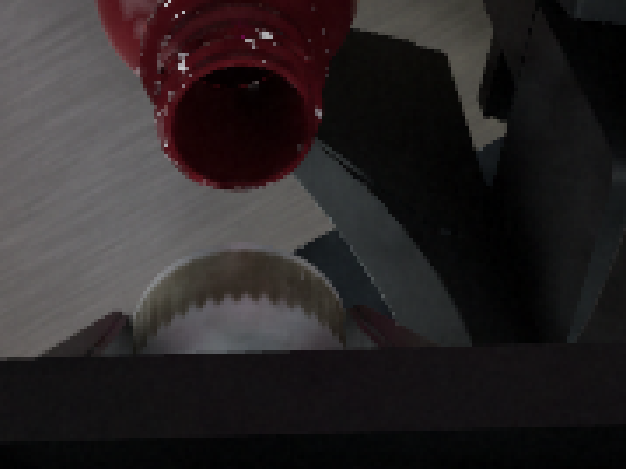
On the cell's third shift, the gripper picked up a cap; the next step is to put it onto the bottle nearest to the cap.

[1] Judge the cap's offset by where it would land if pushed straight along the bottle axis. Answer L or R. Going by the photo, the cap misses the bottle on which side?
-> L
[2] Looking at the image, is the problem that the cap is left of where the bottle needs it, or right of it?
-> It's left of it.
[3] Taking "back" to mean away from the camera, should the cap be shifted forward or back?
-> forward
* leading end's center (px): [239, 335]
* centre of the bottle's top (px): [240, 126]
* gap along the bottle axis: 25 mm
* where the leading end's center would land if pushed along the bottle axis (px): [231, 213]
